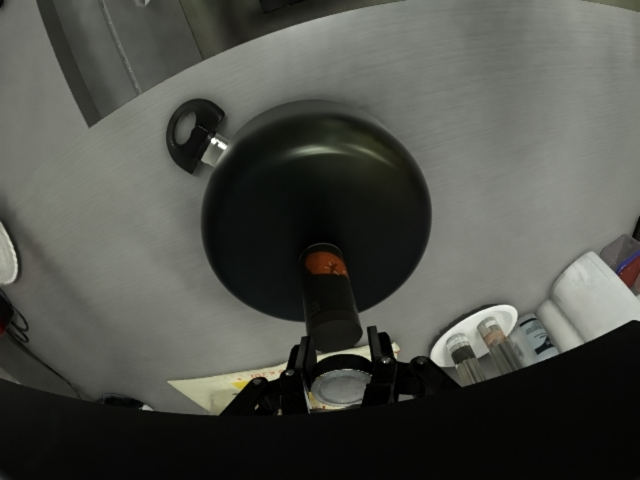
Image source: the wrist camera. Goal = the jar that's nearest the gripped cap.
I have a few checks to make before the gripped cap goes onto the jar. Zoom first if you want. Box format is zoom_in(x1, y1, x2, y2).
zoom_in(260, 260, 400, 400)
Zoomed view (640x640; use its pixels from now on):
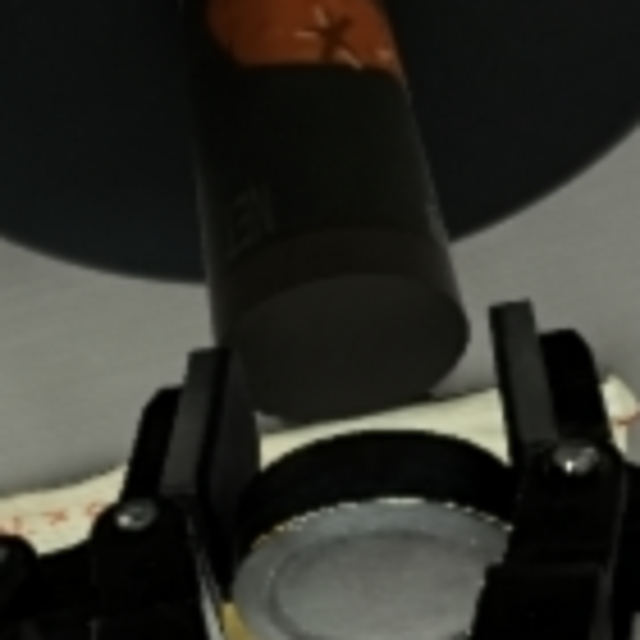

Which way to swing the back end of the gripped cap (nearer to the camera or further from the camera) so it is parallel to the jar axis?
further

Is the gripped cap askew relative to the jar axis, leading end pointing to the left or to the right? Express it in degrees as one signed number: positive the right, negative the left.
5.9

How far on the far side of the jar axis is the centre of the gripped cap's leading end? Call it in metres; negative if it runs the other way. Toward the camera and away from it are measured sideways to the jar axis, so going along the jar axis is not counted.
-0.007

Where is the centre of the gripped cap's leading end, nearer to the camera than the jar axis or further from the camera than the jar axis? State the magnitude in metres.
nearer, 0.007 m
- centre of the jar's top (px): (343, 355)
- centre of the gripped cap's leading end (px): (381, 521)
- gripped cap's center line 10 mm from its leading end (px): (384, 580)
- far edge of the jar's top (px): (356, 421)
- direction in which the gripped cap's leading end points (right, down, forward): [0.01, -0.46, 0.89]
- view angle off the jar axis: 55.4°
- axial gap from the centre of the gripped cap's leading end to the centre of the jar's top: 0.034 m
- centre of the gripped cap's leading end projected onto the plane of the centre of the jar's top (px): (343, 328)
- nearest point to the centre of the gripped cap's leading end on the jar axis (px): (380, 544)
